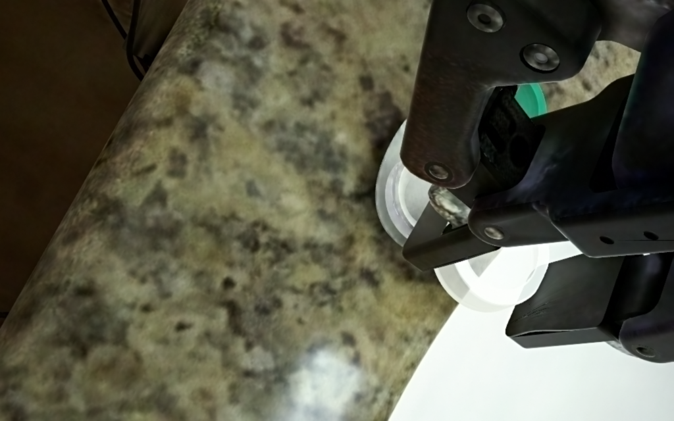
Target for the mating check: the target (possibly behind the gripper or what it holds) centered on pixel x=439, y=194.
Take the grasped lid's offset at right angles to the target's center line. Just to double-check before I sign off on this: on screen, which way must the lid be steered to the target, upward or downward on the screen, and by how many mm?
Upward, 18.0 mm
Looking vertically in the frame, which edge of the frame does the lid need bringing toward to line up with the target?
The top edge
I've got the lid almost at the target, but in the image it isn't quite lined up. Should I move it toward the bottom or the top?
top
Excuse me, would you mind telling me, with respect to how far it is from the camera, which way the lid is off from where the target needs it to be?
Too far from the camera
